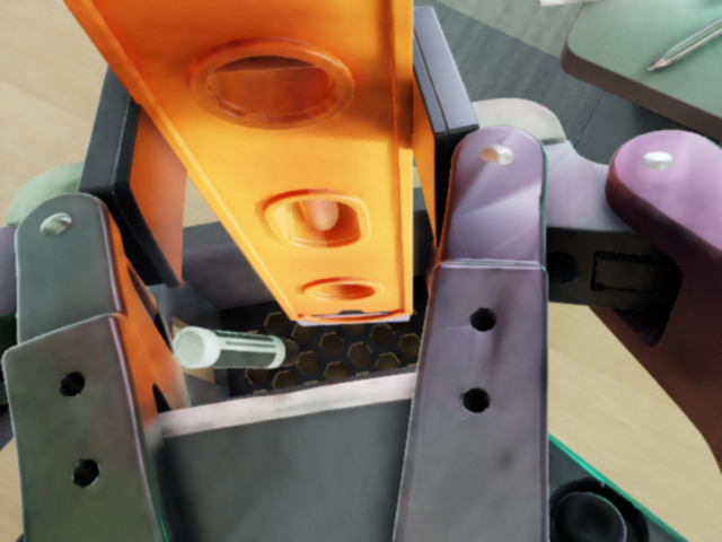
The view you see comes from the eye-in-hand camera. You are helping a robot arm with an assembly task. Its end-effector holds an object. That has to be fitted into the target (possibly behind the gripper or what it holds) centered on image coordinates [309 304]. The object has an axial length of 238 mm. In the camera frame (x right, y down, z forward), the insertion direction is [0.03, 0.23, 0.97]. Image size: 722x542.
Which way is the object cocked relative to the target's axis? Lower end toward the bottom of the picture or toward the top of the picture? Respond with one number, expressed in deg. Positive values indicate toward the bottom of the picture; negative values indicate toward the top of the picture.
+1

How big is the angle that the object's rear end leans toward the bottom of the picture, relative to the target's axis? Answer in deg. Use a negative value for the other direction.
-1

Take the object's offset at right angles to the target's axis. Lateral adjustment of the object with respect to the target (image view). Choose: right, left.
Left

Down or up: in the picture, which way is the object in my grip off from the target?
down
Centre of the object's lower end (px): (353, 312)
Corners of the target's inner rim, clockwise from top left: (153, 255), (442, 205), (473, 355), (169, 408)
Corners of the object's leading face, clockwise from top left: (299, 304), (407, 298), (409, 321), (299, 326)
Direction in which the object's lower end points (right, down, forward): [0.04, 0.26, 0.97]
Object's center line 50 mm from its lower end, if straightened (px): (347, 284)
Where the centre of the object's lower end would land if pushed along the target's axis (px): (355, 321)
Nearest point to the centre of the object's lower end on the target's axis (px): (304, 294)
